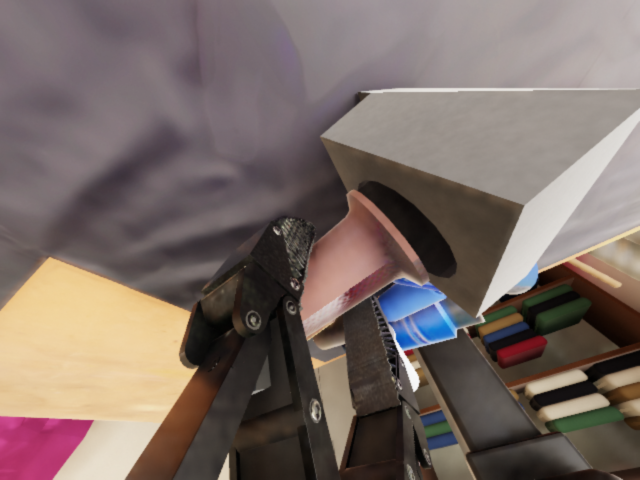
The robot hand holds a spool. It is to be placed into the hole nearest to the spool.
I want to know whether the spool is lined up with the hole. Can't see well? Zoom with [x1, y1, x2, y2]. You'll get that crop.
[230, 90, 510, 370]
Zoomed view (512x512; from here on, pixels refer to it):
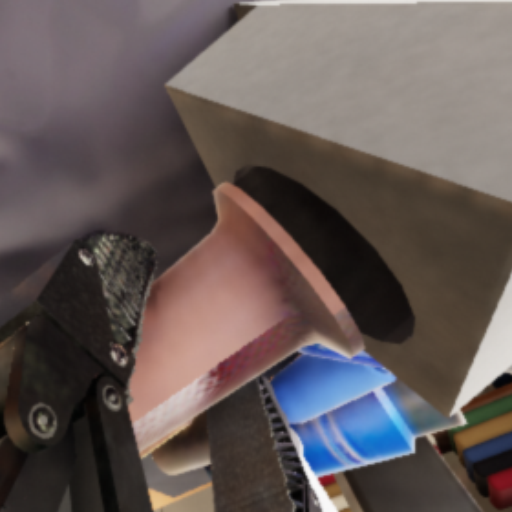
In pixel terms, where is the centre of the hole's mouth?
[308, 256]
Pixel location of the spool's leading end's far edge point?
[275, 274]
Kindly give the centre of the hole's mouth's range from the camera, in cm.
13.4 cm
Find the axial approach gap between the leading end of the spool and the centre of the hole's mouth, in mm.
5.9
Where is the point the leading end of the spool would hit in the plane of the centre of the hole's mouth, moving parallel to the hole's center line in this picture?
[296, 255]
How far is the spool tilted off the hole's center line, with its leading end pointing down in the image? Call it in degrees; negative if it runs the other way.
4
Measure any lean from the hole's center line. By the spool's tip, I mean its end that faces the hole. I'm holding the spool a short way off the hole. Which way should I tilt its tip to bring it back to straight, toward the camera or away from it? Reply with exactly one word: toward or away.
away
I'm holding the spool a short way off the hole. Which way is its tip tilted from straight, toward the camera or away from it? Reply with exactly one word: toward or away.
toward
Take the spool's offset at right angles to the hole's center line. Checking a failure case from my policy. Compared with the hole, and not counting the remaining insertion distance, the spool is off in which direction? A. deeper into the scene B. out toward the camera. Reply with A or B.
A
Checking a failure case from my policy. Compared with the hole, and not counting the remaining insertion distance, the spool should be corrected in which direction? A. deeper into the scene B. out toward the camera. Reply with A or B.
B
